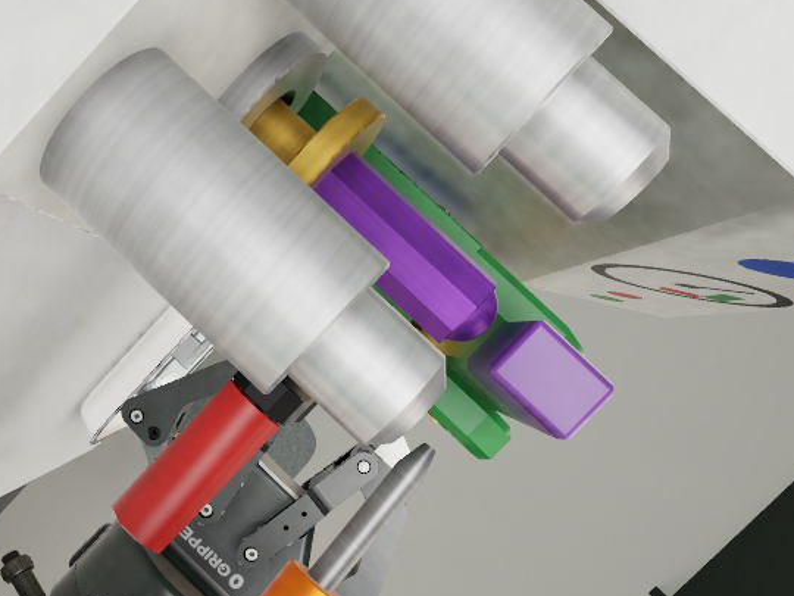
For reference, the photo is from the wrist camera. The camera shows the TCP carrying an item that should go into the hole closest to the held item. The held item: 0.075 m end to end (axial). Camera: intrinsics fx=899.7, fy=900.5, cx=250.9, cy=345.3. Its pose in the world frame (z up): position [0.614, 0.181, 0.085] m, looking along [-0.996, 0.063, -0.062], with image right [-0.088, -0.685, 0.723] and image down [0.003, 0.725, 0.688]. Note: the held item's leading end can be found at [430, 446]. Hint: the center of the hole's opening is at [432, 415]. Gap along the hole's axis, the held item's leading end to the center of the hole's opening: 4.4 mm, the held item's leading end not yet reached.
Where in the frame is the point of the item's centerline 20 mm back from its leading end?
[363, 528]
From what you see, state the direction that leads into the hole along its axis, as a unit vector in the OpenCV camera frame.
[0.69, -0.72, -0.06]
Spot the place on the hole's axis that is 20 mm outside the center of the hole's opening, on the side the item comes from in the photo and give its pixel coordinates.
[356, 494]
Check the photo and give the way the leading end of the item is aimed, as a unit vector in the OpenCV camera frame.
[0.64, -0.77, 0.03]
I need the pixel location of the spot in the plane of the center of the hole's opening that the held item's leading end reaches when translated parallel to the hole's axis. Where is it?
[446, 430]
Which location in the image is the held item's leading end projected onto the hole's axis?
[415, 433]
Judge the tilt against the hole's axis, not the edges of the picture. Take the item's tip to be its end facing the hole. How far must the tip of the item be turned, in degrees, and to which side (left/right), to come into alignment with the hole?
5 degrees, right
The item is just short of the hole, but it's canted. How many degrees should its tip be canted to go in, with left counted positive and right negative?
-5°
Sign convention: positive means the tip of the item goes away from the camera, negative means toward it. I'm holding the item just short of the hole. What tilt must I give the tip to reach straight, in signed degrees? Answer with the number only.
-4
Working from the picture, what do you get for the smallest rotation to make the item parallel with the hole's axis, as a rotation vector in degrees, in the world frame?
[-4, 0, 5]
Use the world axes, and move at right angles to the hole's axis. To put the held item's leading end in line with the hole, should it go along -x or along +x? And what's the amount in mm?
6.3 mm +x
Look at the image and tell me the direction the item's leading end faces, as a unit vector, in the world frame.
[-0.09, -0.99, -0.07]
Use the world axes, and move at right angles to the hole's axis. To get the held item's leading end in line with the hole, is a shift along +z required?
No
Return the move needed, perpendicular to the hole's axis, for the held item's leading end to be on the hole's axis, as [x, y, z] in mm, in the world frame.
[6.3, 0.0, -4.6]
